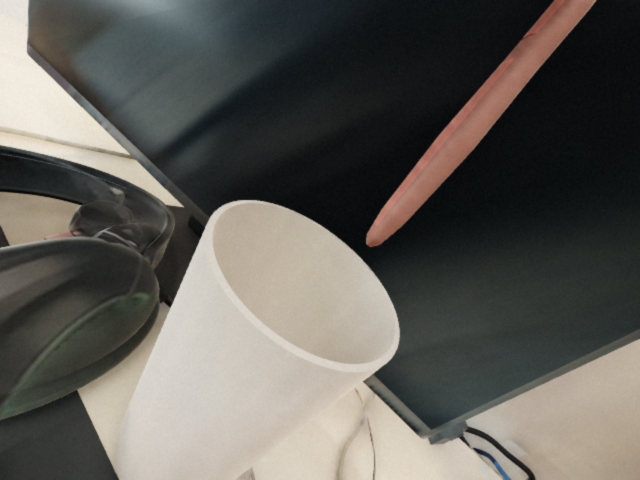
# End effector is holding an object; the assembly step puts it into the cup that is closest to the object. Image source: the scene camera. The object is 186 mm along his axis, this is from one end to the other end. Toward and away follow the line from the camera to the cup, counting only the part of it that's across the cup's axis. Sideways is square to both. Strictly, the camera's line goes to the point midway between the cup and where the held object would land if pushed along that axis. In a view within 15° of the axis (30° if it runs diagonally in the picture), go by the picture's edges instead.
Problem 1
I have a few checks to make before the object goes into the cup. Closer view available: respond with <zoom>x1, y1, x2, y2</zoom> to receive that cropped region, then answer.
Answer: <zoom>170, 40, 540, 410</zoom>
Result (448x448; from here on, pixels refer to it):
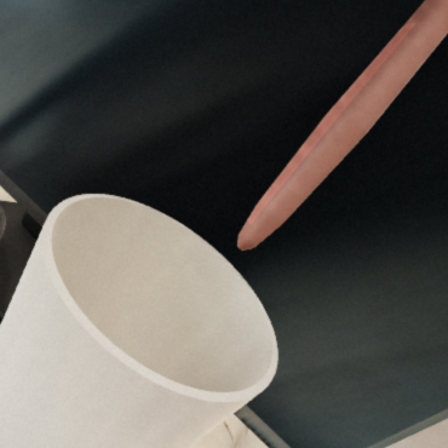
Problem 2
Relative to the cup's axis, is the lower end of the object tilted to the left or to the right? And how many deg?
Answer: Left, 1°
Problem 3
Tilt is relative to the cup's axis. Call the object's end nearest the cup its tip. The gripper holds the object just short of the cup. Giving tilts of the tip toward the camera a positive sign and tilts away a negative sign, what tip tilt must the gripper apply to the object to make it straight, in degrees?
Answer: -9°
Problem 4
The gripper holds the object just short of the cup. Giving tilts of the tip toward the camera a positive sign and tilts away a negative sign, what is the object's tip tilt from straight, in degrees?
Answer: +9°
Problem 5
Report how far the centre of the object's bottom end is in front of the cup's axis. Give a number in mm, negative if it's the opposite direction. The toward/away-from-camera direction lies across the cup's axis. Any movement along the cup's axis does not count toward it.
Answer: -15.5
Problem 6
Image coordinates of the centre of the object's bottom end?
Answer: (239, 248)
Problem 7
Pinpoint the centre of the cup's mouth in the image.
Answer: (174, 270)
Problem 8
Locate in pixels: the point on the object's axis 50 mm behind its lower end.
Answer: (355, 111)
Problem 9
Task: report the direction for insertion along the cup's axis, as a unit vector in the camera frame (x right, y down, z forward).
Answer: [-0.54, 0.75, 0.38]
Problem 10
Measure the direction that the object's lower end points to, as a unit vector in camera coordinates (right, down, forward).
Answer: [-0.60, 0.77, 0.23]
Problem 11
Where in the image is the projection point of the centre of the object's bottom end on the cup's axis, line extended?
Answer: (199, 237)
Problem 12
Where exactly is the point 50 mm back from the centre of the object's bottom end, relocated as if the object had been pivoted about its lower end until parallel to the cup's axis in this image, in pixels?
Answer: (363, 101)
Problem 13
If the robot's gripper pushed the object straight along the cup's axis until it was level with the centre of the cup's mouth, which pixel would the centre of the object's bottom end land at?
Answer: (216, 276)
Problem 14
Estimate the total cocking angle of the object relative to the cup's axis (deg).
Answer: 9°
